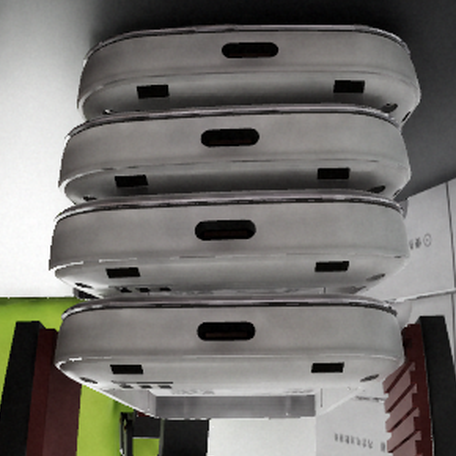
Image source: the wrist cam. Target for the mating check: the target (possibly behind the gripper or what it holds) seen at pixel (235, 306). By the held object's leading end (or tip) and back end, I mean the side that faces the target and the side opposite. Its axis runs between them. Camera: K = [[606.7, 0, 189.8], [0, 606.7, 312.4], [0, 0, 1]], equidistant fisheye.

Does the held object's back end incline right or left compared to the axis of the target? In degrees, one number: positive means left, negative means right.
1
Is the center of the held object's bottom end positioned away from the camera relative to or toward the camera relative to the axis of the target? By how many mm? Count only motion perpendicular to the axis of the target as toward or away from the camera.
Hard to tell from this view: probably between 9 mm toward and 10 mm away. A closer look or another angle would help.
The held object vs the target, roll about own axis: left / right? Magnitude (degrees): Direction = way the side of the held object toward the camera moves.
0°
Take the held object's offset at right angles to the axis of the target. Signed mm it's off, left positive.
1 mm
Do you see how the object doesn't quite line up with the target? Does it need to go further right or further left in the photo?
It needs to go further right.
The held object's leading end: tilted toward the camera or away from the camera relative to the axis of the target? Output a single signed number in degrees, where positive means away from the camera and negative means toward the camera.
10
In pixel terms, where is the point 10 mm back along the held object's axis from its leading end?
(233, 387)
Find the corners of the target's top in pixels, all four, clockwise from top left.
(50, 283), (410, 273), (325, 317), (151, 321)
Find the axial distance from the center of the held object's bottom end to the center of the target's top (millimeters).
10 mm
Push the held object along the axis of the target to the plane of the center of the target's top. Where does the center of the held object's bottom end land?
(231, 308)
